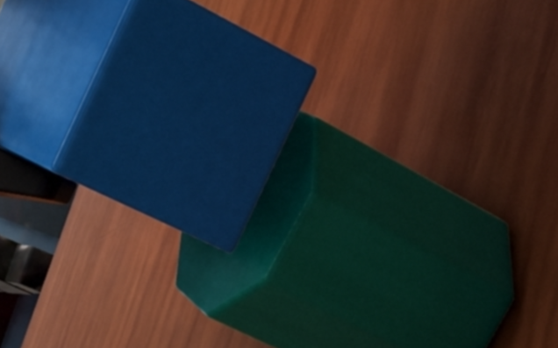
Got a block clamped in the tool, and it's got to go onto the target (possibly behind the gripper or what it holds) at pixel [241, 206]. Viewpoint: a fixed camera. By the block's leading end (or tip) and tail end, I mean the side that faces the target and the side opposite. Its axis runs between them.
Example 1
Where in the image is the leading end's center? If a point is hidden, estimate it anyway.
(190, 136)
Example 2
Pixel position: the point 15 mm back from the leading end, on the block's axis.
(110, 97)
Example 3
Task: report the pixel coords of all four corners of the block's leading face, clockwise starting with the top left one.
(157, 46), (321, 69), (235, 256), (91, 186)
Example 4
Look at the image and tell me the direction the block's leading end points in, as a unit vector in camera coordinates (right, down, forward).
[0.85, 0.40, 0.35]
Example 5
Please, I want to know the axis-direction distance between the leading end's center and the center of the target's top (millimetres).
11.5
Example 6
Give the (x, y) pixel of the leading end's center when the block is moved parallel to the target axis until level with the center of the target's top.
(248, 166)
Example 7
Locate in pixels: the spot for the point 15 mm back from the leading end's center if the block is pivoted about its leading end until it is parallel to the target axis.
(111, 95)
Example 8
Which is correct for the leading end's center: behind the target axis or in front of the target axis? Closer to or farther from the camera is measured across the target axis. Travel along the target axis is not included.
behind
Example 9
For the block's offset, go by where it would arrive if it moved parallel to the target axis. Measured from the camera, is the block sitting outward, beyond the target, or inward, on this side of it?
Outward
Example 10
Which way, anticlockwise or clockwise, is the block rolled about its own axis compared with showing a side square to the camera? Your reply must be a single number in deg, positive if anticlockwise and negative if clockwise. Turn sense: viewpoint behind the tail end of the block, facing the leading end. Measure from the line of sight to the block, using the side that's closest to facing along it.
4.0
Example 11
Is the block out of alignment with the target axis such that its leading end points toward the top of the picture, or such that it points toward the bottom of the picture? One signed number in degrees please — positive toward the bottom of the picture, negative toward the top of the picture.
-1.2
